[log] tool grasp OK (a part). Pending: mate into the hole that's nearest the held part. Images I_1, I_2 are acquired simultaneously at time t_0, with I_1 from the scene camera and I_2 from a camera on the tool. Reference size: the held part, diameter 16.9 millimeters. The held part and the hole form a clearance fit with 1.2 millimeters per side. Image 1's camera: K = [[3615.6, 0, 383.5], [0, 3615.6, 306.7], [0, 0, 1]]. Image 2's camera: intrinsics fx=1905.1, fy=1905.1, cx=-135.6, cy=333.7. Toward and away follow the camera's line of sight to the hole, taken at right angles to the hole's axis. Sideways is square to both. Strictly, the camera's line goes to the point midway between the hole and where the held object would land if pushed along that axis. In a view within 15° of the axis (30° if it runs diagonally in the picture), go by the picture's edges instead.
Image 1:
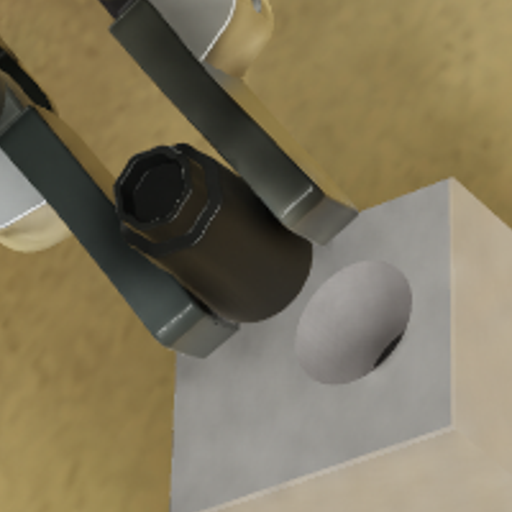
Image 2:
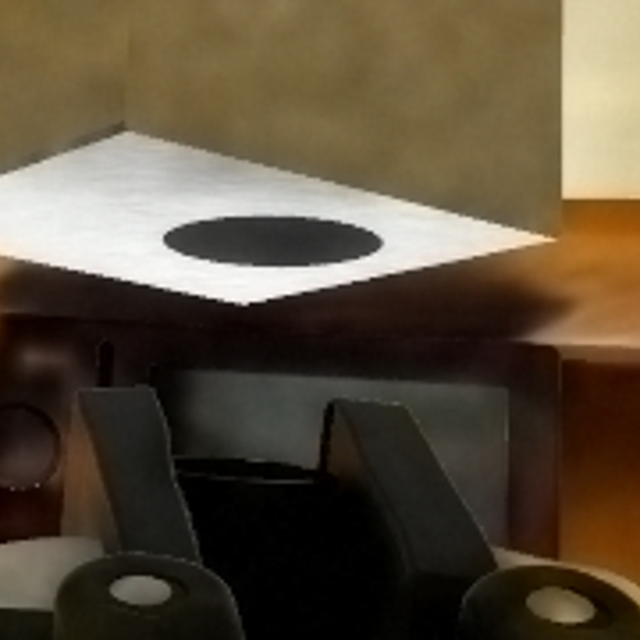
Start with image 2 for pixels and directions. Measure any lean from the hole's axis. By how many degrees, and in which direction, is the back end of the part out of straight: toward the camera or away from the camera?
14°, away from the camera

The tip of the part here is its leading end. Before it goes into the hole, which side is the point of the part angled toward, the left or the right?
It's angled toward the right.

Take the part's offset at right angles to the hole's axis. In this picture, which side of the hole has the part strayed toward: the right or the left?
It has strayed toward the left.

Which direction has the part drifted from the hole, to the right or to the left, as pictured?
It has drifted to the left.

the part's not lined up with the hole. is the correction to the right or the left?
to the right
